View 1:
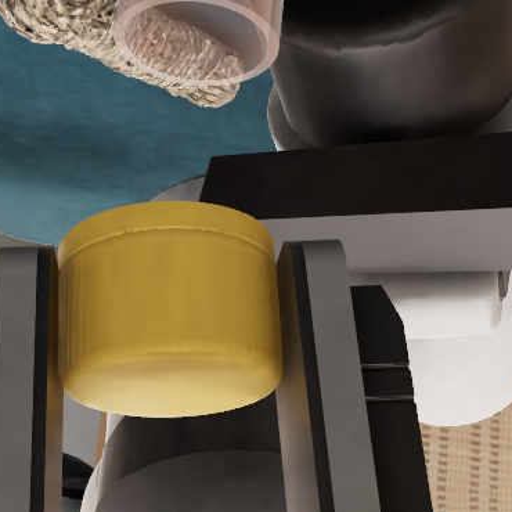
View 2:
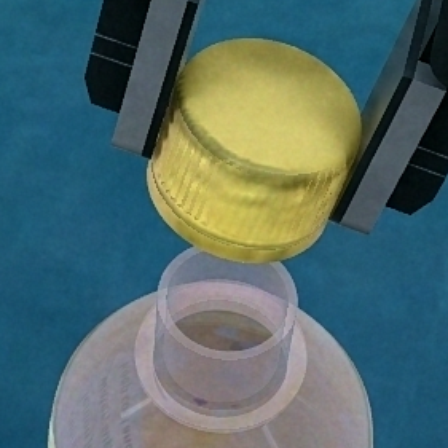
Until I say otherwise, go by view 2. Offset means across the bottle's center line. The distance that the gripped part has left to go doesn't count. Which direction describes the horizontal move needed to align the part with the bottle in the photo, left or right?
Right
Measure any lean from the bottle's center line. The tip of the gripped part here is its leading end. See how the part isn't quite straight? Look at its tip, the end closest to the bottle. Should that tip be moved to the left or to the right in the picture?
Right
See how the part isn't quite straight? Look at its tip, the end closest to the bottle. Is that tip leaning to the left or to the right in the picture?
Left
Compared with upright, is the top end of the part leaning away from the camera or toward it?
away
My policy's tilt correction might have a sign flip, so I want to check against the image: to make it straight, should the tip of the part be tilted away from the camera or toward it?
The tip should be tilted away from the camera.
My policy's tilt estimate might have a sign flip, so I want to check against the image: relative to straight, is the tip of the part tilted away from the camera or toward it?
The tip is tilted toward the camera.
